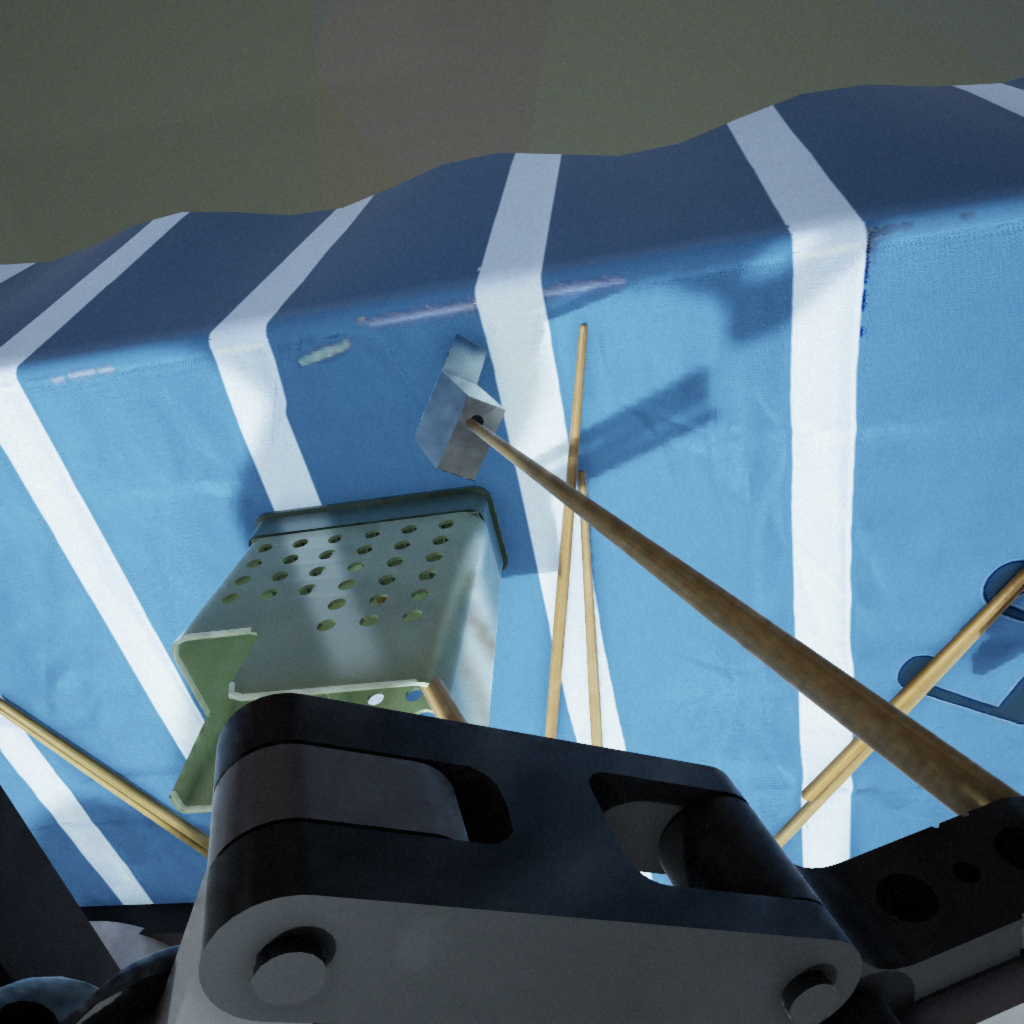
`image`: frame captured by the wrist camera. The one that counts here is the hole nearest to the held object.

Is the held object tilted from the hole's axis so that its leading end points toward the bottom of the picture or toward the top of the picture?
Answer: Down

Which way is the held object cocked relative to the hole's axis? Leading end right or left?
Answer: Left

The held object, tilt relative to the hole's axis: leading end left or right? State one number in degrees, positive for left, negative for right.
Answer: +2

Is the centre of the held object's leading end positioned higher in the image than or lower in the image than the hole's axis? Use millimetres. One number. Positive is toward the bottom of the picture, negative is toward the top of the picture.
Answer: -1.4

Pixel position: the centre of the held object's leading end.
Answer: (468, 421)

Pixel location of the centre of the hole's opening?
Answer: (476, 422)

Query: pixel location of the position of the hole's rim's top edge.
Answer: (476, 415)

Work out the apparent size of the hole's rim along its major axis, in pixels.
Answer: 15 px

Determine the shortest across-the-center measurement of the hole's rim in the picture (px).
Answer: 14 px

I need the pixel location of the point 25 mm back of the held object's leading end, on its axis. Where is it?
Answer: (491, 439)

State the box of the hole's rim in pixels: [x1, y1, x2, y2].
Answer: [469, 415, 483, 429]

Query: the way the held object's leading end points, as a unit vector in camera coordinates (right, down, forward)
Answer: [-0.38, -0.34, 0.86]

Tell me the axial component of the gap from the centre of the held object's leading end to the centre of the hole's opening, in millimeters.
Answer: 2.4 mm

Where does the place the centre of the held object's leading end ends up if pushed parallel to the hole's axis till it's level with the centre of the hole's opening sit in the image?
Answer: (466, 419)

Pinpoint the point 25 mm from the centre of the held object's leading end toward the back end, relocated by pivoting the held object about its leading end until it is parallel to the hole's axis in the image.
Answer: (489, 443)
